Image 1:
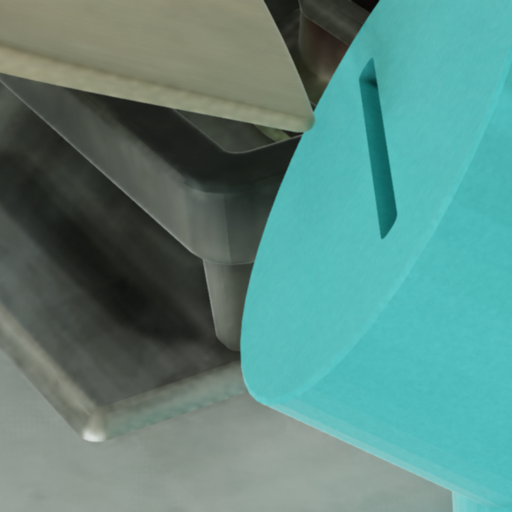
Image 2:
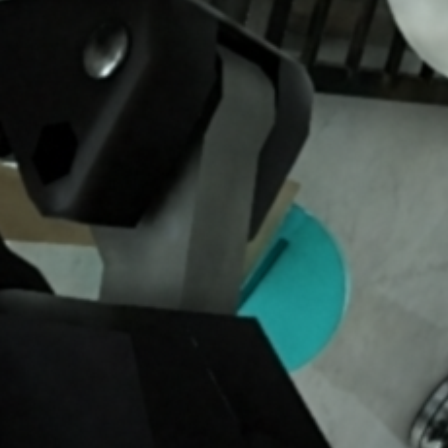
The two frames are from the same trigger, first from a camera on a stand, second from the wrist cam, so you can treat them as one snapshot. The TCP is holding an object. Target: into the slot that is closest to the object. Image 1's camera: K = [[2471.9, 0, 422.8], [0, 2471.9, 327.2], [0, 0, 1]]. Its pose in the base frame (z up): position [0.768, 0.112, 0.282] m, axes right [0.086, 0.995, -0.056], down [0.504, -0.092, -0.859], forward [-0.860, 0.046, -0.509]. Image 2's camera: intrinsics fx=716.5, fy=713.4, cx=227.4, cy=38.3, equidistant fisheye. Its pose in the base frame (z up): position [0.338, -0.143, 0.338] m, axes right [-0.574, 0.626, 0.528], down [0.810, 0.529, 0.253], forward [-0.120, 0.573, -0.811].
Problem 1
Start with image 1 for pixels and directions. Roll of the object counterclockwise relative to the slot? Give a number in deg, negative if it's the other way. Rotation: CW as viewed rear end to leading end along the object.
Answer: 4

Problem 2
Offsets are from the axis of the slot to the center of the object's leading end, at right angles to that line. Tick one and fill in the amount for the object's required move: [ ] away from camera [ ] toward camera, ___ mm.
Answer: Toward camera, 29.0 mm

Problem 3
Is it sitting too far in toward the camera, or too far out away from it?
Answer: Too far out away from it

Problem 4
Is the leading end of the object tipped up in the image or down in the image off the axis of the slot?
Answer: up

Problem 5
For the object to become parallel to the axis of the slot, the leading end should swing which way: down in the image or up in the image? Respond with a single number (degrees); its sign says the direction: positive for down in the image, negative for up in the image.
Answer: 14
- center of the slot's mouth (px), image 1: (376, 142)
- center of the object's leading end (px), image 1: (290, 59)
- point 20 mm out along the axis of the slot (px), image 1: (273, 90)
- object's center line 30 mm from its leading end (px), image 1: (127, 24)
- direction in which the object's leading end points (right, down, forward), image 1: [0.92, 0.17, 0.35]
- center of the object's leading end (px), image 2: (271, 235)
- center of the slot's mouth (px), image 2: (249, 288)
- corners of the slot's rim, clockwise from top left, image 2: (281, 236), (289, 241), (217, 339), (209, 333)
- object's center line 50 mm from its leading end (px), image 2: (223, 231)
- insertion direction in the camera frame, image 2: [0.22, 0.29, 0.93]
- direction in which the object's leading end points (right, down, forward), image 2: [0.46, 0.28, 0.84]
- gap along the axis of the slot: 12.9 mm
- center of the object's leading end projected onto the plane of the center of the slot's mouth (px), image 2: (275, 236)
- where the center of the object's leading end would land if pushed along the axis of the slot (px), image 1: (352, 91)
